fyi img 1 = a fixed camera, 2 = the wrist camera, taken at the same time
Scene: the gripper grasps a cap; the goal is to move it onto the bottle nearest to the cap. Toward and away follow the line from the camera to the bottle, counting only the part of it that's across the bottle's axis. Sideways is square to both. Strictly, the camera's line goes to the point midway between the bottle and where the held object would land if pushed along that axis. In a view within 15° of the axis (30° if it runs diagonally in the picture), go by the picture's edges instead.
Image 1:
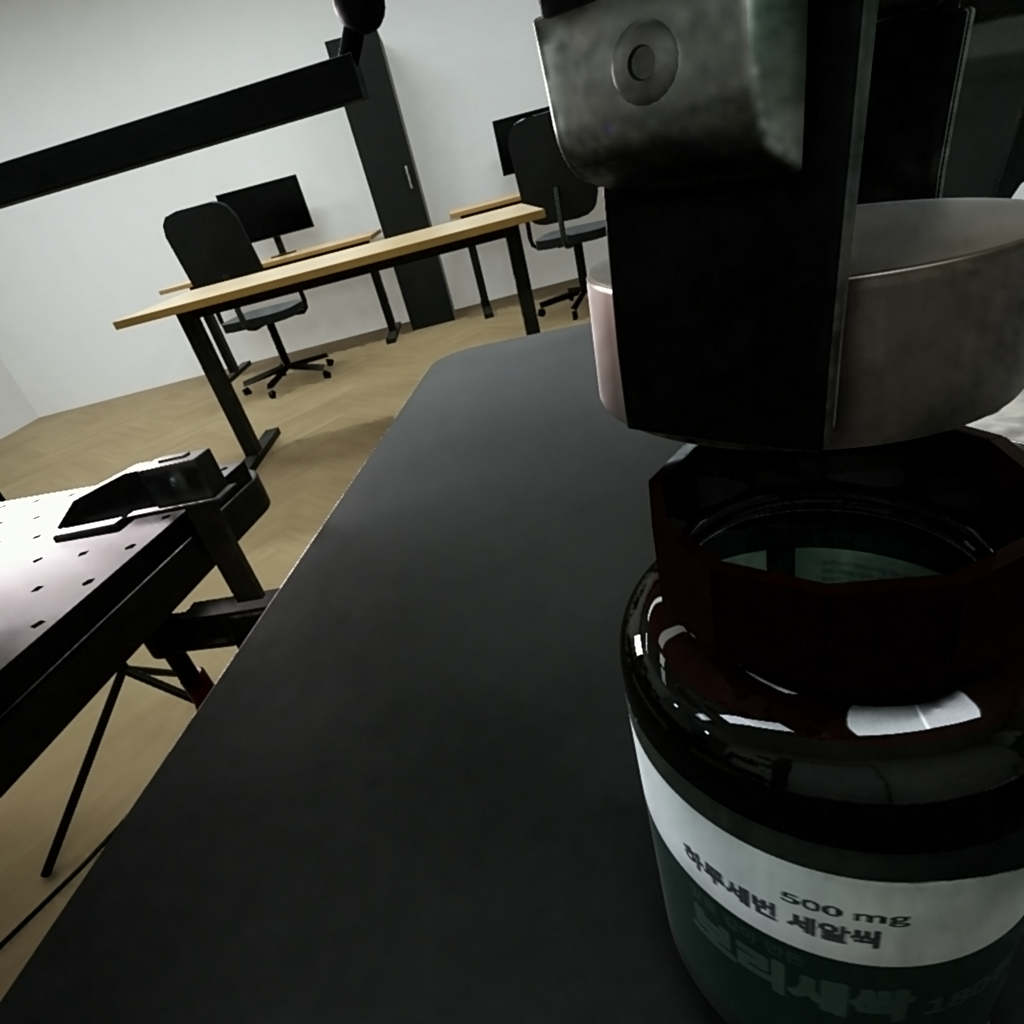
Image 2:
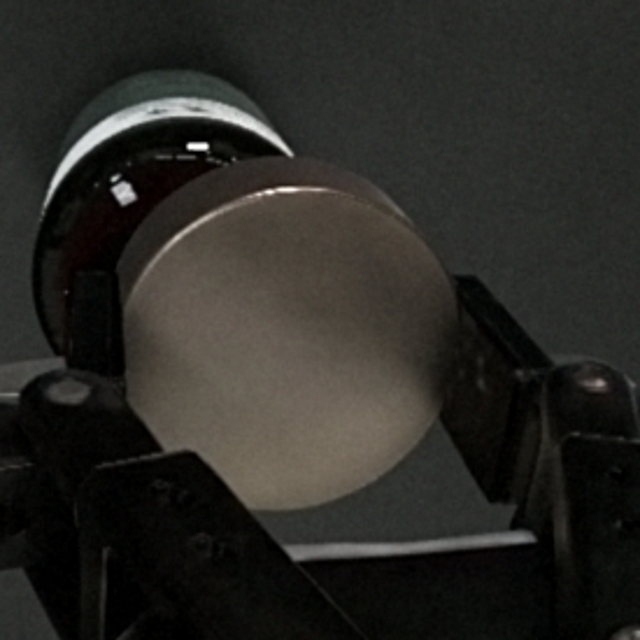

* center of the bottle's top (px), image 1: x=827, y=480
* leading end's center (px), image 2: x=271, y=314
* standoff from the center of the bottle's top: 11.1 mm
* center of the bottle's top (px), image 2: x=196, y=334
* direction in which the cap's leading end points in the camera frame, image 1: [0.17, 0.86, 0.49]
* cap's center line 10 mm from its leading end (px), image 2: x=281, y=340
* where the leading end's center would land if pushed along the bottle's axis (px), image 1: x=787, y=439

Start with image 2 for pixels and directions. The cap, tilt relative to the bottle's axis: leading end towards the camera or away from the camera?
towards

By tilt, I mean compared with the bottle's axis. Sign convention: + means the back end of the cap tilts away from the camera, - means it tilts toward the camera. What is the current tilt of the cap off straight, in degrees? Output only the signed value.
+3
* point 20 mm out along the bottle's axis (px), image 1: x=832, y=333

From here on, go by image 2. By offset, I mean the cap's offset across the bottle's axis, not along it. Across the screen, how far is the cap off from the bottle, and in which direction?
13.1 mm to the right
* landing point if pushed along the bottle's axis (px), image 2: x=262, y=291

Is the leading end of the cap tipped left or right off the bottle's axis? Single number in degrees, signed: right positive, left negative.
-1
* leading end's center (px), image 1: x=786, y=371
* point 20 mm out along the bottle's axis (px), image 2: x=205, y=383

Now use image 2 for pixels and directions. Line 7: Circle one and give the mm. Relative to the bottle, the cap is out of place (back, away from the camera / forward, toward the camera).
Forward, toward the camera, 4.7 mm
